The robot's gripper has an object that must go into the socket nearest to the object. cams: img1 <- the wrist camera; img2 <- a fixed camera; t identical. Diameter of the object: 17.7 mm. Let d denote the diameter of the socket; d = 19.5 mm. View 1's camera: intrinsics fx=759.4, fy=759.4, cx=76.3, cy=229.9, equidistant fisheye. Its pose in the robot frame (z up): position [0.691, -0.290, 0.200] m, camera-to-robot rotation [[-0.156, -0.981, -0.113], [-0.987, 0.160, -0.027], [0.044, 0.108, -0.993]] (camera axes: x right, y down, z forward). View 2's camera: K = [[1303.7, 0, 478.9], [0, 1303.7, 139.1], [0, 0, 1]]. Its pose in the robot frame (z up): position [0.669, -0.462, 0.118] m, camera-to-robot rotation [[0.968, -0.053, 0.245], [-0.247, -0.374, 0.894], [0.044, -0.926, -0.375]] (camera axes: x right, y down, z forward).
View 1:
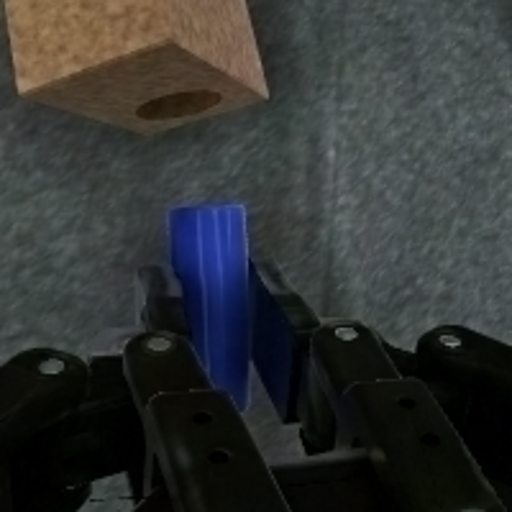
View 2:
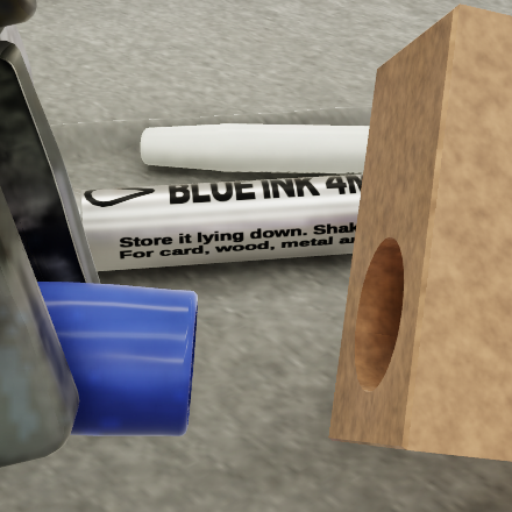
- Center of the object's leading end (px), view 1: [205, 206]
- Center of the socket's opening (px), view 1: [178, 105]
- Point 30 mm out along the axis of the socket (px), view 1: [205, 240]
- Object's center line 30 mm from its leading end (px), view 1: [211, 338]
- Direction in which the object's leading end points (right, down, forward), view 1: [-0.05, -1.00, -0.02]
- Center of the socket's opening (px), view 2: [378, 313]
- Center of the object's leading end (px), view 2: [192, 363]
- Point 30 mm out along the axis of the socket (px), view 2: [135, 278]
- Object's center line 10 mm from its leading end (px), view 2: [106, 359]
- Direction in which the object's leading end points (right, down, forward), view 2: [0.98, 0.07, 0.18]
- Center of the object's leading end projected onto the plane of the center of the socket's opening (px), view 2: [365, 384]
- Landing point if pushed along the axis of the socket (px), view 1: [187, 114]

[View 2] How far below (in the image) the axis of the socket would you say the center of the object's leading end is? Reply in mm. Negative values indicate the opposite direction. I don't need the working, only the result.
8.9

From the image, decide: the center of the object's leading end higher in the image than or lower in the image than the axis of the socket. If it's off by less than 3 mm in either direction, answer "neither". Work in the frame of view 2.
Lower

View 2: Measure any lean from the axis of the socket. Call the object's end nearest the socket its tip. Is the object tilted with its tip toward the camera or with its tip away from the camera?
It's tilted 10° with its tip toward the camera.

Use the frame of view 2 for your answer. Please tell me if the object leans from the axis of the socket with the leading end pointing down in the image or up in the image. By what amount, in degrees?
Up, 5 deg

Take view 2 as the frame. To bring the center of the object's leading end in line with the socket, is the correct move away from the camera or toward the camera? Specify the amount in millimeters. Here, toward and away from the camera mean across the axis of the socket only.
Toward, 1.2 mm
